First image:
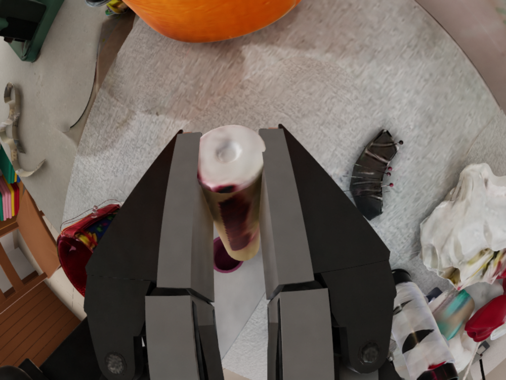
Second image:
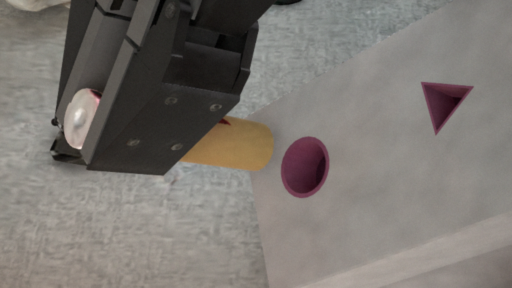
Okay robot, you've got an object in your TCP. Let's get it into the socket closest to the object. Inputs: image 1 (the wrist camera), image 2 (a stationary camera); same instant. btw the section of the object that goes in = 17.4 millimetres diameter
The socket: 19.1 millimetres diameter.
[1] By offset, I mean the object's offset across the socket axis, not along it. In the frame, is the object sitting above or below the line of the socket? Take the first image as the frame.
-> Above
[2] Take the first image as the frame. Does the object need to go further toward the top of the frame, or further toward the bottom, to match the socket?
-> Further toward the bottom
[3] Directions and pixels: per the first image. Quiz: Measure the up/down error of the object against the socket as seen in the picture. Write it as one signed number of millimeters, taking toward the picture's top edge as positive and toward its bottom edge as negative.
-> +1.9 mm
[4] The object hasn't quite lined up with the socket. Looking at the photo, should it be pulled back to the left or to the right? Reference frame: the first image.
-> It should be pulled back to the left.
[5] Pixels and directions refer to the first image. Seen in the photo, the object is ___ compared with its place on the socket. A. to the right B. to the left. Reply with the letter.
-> A
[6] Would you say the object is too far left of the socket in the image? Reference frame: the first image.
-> No
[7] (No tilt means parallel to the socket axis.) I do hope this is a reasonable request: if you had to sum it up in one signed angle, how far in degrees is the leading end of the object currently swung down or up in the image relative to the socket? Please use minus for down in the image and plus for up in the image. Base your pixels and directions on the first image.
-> -3.6°
